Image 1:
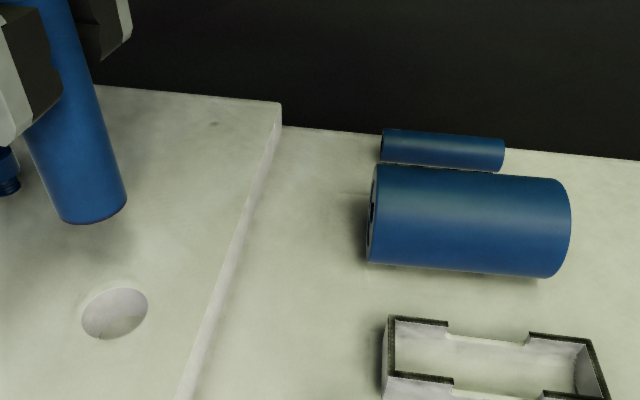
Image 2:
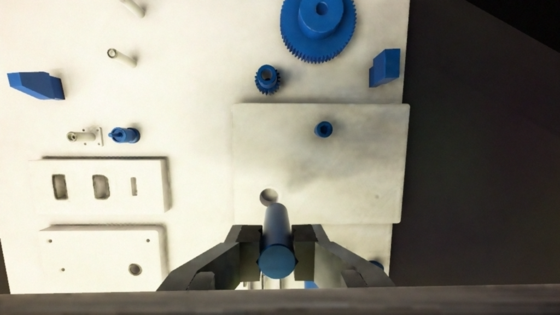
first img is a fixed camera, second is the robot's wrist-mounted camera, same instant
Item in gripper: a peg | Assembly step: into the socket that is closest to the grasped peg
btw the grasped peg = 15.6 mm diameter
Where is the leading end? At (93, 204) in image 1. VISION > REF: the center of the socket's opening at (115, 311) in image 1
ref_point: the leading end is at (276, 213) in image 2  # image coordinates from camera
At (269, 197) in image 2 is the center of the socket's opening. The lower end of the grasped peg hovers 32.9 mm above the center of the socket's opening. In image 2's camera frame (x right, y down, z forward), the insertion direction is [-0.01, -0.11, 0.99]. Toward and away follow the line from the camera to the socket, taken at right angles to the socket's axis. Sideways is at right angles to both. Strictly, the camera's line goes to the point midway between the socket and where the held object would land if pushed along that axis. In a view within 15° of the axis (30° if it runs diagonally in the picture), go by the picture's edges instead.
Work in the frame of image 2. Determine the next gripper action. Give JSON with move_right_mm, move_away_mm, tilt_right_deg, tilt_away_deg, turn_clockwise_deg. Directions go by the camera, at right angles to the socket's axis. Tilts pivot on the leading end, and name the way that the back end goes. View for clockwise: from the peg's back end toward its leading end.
{"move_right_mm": -6.7, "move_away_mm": 0.9, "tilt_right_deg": -1, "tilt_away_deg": 1, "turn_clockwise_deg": 0}
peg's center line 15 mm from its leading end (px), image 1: (73, 151)
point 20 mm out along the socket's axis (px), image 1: (95, 262)
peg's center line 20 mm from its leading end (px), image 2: (276, 227)
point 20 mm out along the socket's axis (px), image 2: (267, 206)
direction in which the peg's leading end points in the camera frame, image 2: [-0.03, -0.09, 1.00]
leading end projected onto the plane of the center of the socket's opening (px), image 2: (276, 197)
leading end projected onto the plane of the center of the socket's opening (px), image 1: (124, 291)
